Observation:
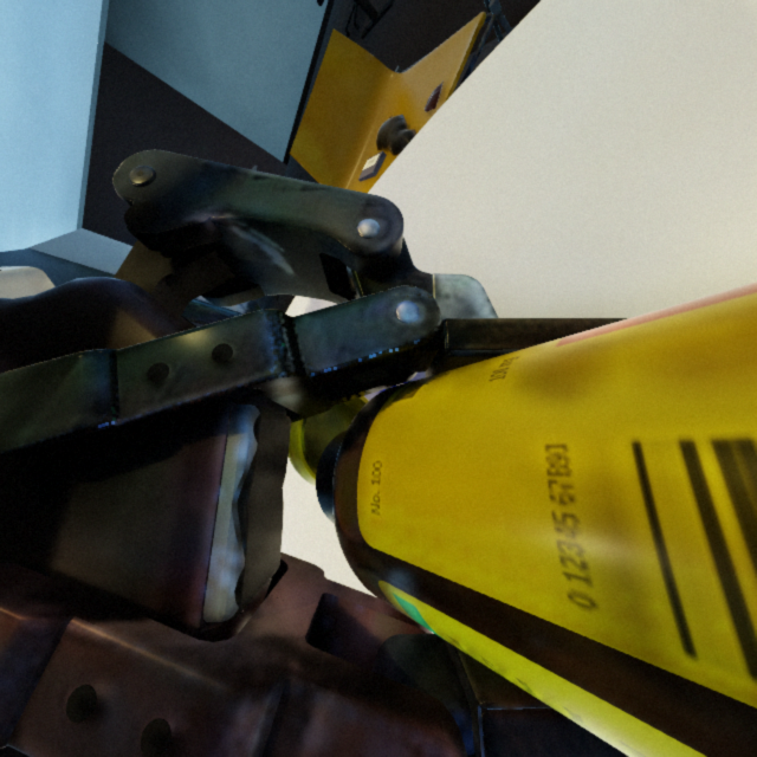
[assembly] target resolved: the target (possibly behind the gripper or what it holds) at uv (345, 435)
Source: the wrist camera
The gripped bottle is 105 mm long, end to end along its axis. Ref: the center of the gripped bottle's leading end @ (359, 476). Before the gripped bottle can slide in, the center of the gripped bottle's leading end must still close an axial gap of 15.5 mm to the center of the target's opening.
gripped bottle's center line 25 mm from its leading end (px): (416, 481)
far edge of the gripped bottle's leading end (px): (394, 471)
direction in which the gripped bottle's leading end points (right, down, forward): [-0.63, 0.22, 0.75]
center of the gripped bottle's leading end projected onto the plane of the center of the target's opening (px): (334, 474)
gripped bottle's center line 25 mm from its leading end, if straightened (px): (416, 478)
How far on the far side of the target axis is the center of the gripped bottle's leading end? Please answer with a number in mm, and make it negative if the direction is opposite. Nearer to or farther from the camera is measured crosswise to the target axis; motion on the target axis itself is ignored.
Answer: -5
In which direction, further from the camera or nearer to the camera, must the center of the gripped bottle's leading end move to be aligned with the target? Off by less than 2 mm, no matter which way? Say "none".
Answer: further
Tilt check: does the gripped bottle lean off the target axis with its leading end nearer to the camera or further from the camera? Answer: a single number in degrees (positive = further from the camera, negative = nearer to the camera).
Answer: 1
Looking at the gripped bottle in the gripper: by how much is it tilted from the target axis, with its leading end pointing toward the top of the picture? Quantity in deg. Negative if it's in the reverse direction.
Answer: 1
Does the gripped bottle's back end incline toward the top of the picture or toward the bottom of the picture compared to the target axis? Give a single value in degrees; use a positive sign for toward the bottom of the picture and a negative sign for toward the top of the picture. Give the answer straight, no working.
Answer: 1
